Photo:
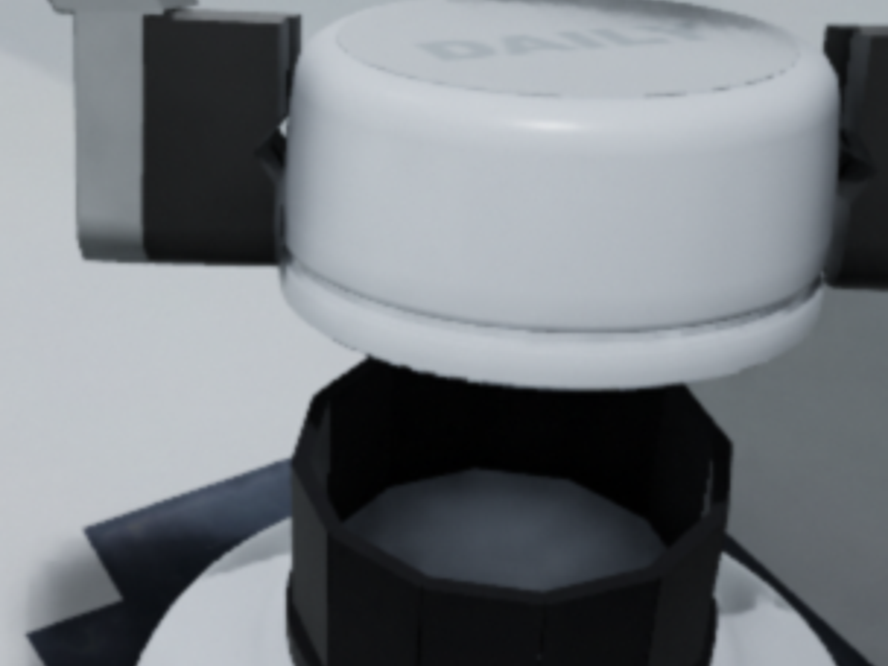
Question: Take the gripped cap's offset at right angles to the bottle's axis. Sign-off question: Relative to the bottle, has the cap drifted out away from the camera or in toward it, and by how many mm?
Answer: Out away from the camera, 5 mm

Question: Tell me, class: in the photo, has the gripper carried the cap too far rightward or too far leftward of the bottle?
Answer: It has carried it too far rightward.

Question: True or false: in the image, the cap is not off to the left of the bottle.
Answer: True

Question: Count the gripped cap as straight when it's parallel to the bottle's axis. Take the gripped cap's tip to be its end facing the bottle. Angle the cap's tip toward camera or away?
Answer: away

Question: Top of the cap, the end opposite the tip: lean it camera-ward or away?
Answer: Camera-ward

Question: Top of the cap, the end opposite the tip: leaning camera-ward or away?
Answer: Away
